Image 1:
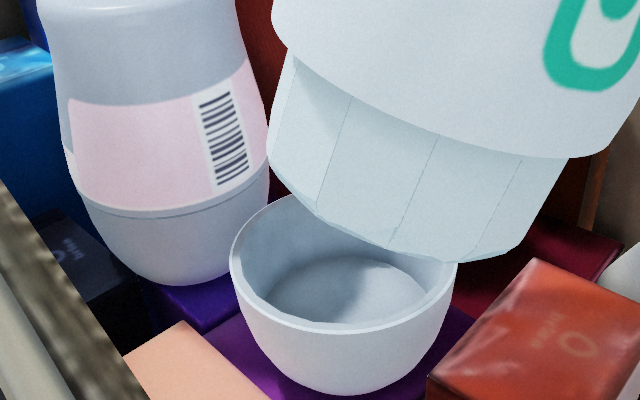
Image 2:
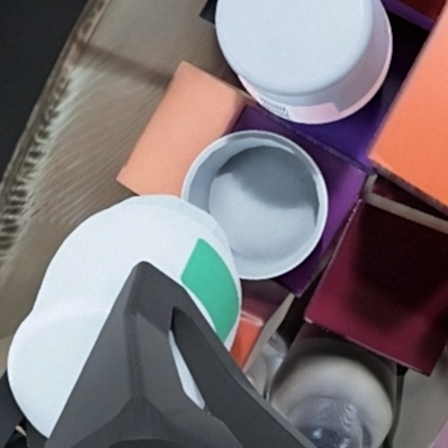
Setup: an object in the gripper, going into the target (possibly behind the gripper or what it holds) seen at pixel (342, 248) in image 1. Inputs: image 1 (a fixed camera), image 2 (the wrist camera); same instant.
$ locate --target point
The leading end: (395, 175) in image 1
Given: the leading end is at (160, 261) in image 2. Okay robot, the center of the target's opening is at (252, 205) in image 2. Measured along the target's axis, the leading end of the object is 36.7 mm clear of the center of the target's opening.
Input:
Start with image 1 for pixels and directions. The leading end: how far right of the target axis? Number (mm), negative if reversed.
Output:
+10.7
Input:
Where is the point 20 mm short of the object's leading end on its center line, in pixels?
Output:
(439, 69)
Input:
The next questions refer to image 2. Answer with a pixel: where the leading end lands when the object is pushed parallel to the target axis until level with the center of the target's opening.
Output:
(194, 249)
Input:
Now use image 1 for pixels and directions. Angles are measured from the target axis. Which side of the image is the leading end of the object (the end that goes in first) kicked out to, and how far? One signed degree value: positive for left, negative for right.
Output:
19°
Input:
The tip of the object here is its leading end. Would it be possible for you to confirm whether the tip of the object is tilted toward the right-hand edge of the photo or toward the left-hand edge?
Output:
It is tilted toward the left-hand edge.
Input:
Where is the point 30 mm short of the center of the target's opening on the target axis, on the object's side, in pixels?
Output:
(338, 137)
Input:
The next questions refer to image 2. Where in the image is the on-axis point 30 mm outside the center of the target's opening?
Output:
(232, 209)
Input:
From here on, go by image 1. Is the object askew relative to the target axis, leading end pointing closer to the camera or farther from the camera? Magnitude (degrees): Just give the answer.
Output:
3 deg closer
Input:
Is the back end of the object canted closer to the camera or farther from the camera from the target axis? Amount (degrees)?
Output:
3 deg farther
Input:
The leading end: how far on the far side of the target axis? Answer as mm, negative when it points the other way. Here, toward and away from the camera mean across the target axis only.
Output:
-24.9
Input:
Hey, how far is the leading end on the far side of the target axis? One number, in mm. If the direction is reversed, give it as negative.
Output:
-24.9
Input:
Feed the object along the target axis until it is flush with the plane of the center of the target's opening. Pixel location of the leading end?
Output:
(393, 326)
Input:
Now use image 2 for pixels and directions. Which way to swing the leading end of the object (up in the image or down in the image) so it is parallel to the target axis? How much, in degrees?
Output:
18 deg down
